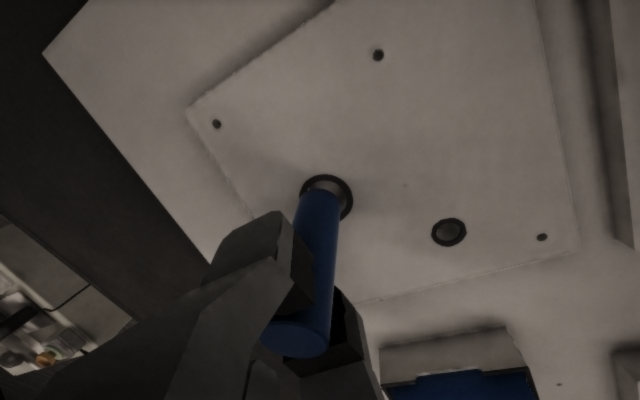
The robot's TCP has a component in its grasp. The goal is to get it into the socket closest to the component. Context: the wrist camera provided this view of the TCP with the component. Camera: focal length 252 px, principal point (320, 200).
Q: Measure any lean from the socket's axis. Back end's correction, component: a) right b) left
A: b

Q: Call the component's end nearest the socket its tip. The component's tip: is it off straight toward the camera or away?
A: Toward, by 9°.

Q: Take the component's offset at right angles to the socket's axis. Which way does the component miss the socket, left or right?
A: left
